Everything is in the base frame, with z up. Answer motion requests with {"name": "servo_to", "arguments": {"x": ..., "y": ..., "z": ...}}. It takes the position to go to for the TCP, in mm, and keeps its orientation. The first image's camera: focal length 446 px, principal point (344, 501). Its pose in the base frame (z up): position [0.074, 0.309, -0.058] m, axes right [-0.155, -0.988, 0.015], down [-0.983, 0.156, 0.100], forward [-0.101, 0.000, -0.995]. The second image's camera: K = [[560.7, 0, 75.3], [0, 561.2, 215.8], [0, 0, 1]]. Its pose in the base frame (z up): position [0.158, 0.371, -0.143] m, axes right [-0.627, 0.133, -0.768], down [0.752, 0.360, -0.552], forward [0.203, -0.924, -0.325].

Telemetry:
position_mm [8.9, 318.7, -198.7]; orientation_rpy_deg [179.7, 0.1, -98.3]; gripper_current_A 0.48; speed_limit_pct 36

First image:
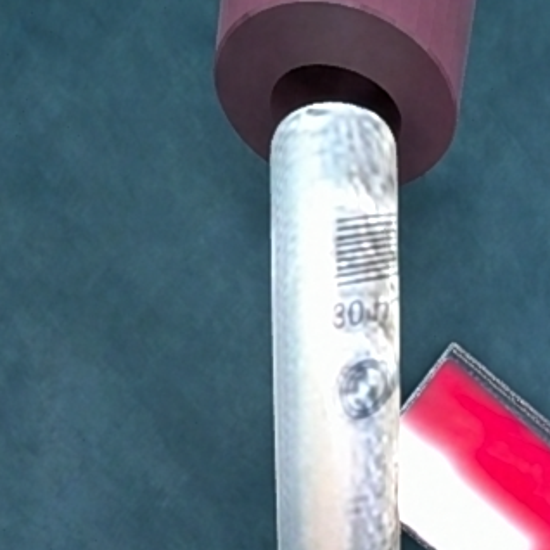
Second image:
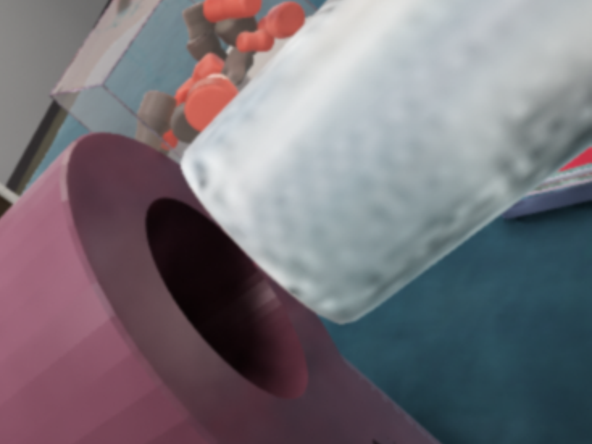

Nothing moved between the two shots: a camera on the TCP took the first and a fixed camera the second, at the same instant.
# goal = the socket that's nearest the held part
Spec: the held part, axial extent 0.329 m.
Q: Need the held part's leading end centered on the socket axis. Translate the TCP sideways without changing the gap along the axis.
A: {"name": "servo_to", "arguments": {"x": 9.1, "y": 319.2, "z": -202.5}}
